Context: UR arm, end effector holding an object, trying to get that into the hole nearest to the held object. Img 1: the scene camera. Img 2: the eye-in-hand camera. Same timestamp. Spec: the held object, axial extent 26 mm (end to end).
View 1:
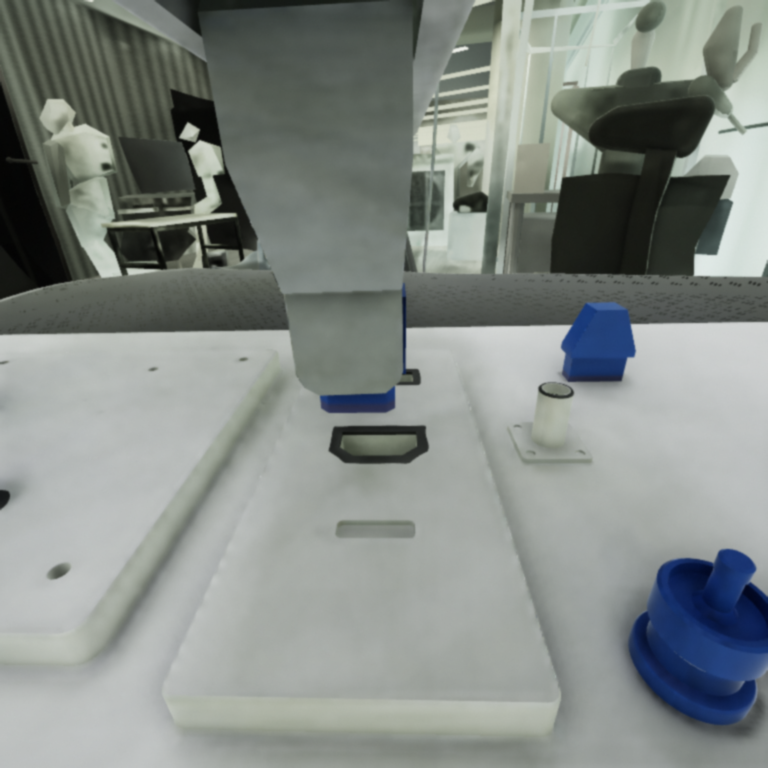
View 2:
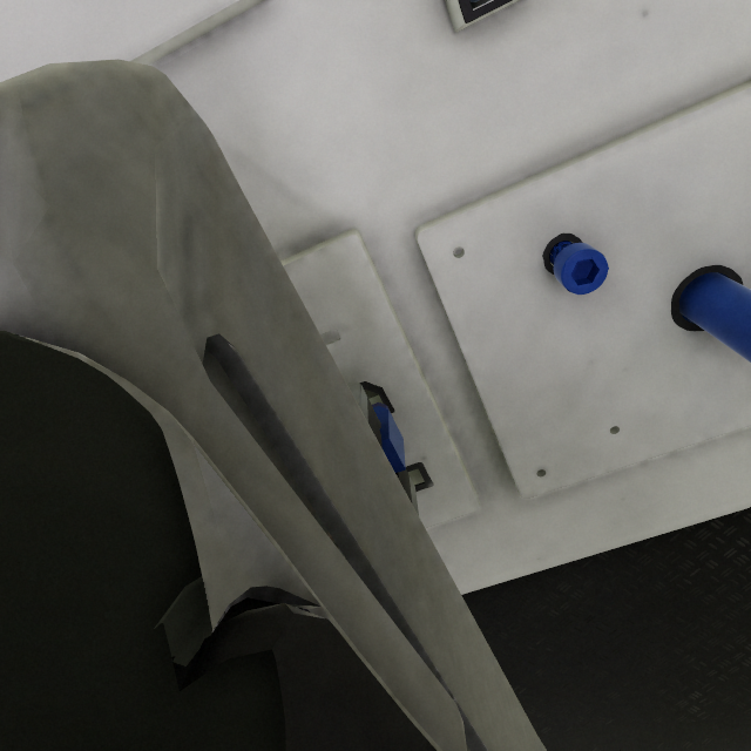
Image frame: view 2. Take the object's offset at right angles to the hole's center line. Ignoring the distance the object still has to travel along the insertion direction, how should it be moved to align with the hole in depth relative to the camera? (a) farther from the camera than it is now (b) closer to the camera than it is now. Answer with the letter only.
a

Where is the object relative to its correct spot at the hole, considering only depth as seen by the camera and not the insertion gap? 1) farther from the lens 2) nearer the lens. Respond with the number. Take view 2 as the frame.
2

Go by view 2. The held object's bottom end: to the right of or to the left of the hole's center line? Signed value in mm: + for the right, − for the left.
3.6

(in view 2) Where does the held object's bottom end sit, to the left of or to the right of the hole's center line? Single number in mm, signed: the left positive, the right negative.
-3.6
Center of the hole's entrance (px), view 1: [378, 443]
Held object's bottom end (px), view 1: [358, 404]
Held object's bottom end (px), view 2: [365, 418]
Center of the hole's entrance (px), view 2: [355, 406]
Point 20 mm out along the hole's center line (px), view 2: [353, 438]
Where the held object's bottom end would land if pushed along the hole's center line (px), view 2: [366, 402]
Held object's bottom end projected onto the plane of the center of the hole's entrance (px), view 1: [361, 443]
